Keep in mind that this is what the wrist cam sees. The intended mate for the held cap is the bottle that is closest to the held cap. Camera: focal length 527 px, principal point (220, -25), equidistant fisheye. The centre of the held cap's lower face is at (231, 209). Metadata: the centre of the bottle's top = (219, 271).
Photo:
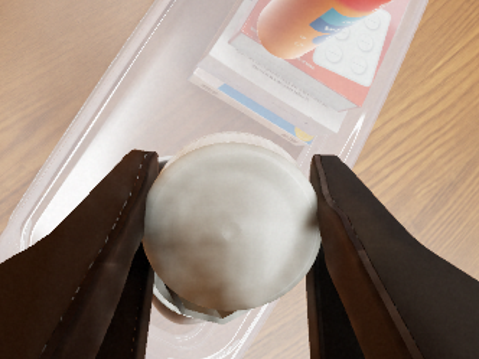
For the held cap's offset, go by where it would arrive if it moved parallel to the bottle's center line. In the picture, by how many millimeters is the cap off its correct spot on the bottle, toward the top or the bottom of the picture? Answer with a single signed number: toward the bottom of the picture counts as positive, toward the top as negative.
-14.8 mm

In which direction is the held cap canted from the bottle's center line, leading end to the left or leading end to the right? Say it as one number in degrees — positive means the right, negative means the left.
13

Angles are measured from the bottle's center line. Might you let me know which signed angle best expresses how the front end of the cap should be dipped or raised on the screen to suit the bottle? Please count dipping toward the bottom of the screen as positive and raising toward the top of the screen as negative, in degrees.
+8°

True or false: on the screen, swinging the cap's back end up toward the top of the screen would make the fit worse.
False

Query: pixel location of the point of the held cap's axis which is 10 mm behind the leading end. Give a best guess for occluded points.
(231, 223)

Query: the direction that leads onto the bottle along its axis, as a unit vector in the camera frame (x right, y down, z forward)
[-0.21, 0.34, 0.92]

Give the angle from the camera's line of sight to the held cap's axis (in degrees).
13 degrees

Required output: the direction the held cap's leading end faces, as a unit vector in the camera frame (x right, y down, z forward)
[0.02, 0.21, 0.98]

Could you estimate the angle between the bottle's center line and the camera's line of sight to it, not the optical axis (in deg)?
17 degrees

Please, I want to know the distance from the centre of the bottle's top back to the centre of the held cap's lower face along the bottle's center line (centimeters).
1.31 cm

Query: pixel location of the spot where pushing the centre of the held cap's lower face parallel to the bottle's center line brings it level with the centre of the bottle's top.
(217, 204)
